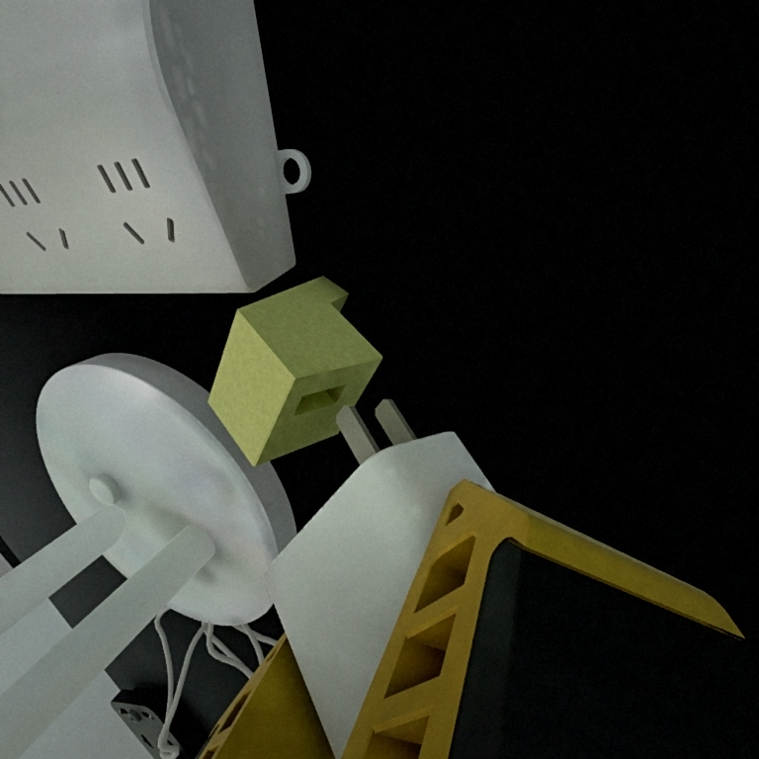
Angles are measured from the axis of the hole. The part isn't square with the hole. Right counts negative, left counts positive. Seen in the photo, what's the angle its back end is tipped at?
10°
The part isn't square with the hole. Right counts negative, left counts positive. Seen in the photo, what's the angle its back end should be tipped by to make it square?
-10°
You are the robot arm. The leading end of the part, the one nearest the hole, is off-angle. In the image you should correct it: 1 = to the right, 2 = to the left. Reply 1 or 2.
2
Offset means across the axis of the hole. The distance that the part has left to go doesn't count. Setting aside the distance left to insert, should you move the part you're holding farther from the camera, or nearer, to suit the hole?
Farther
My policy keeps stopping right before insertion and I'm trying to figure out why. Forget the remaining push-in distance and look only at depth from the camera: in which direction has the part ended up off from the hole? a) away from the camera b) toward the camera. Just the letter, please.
b
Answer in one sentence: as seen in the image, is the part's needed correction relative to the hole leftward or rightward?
Its needed correction is leftward.
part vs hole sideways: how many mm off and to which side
7 mm, right
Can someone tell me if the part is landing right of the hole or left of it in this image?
It's landing right of it.
